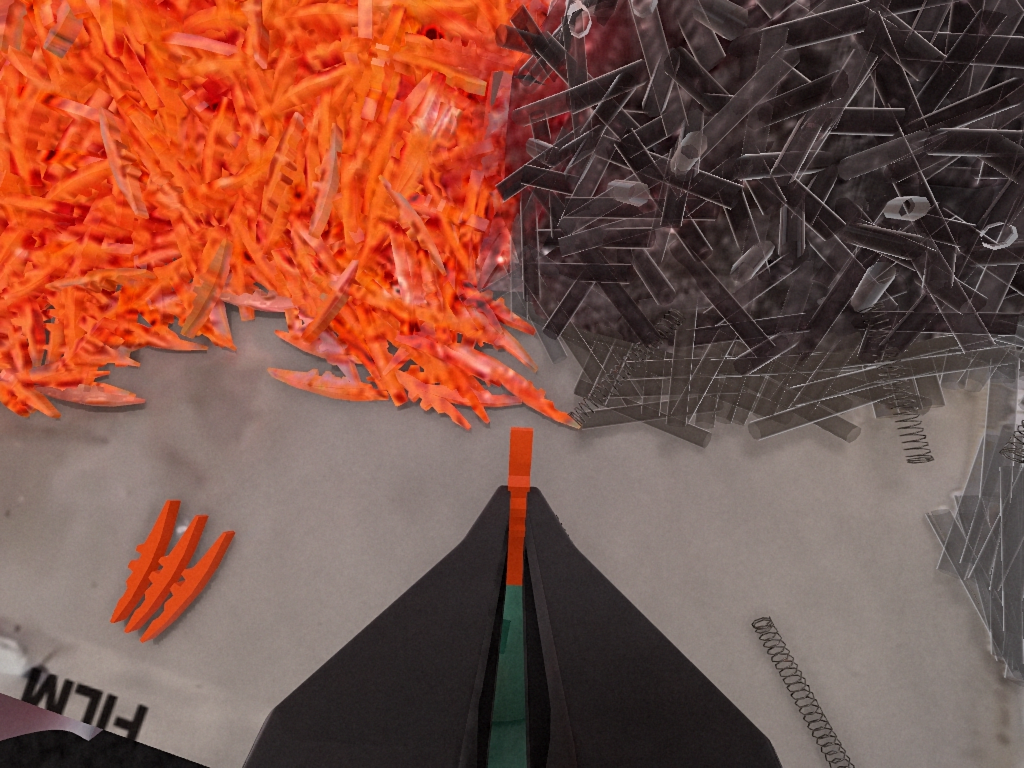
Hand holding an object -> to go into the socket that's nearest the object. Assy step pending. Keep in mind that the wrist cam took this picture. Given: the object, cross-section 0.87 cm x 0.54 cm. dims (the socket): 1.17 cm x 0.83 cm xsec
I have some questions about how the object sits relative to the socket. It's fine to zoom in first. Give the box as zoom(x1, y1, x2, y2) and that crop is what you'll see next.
zoom(400, 460, 630, 690)
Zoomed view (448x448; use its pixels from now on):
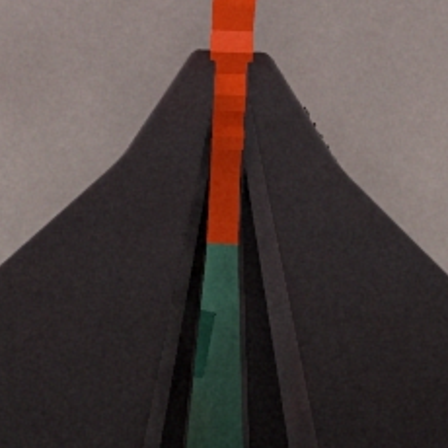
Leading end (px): (220, 238)
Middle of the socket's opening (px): (181, 337)
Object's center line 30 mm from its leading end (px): (230, 64)
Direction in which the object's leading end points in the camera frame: [-0.04, 0.93, 0.37]
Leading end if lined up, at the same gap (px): (194, 255)
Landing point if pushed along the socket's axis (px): (207, 319)
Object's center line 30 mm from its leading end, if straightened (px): (251, 52)
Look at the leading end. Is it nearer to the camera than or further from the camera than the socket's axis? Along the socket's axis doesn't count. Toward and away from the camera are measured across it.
Further
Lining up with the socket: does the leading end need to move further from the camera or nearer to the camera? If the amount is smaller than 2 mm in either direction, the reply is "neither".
Nearer
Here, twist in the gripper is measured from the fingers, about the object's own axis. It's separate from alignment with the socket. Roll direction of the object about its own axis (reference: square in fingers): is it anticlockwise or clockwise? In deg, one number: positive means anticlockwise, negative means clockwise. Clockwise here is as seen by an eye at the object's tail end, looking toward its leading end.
1
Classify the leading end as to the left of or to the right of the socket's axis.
Right
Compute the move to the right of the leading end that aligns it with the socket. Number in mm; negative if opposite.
-3.4
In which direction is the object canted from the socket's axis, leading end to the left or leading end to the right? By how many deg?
Right, 5°
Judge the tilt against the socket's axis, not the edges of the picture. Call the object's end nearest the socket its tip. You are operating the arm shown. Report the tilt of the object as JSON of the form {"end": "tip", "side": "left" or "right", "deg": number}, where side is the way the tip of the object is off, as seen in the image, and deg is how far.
{"end": "tip", "side": "right", "deg": 5}
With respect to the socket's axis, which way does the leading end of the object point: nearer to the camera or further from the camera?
Further
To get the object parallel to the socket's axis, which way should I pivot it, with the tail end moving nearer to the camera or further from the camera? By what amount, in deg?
Further, 7°
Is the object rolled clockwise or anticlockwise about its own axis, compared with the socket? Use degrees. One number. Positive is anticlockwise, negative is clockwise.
8
